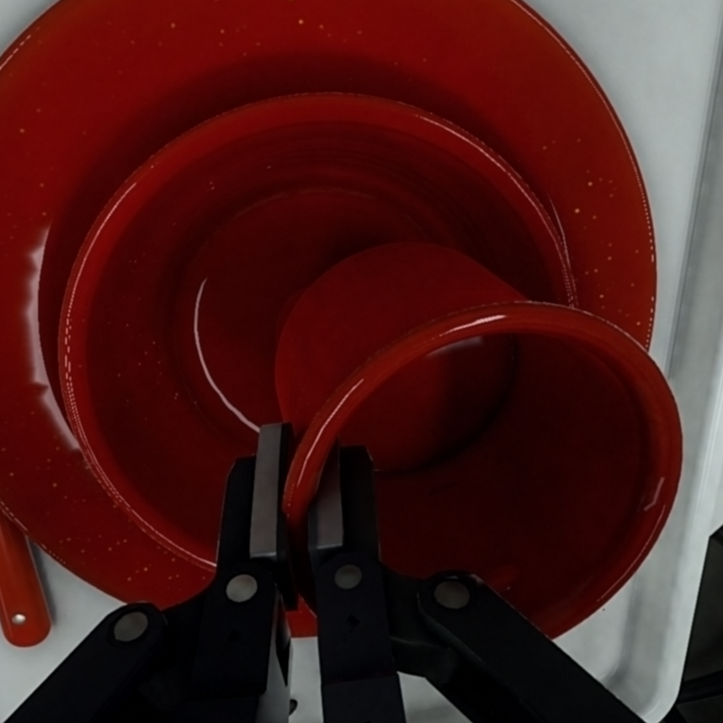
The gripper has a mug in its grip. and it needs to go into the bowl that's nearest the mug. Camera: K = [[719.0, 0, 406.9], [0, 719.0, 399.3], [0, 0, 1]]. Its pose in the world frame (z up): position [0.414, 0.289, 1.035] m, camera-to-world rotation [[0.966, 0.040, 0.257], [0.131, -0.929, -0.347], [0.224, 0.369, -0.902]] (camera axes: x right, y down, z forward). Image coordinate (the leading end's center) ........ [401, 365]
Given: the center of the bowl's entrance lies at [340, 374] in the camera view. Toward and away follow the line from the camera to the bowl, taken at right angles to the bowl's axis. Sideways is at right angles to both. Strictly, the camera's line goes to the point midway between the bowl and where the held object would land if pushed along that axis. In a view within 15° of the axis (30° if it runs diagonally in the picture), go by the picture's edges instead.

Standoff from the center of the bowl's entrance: 0.0059 m
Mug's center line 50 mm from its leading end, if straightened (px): [444, 430]
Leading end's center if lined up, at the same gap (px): [342, 380]
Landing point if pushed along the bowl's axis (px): [397, 359]
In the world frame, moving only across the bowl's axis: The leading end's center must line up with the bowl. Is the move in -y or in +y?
-y
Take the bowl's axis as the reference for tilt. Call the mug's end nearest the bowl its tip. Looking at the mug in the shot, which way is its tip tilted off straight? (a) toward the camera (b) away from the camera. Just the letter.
a
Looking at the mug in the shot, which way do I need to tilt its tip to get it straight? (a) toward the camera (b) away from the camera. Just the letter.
b
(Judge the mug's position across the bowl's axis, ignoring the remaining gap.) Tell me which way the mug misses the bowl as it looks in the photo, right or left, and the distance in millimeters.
Right, 18.1 millimeters
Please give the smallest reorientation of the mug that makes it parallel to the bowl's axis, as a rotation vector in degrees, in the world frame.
[-3, -2, 0]
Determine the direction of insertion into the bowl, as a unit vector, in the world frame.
[0.00, 0.00, -1.00]
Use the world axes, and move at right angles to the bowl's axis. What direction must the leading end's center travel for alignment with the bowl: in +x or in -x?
-x
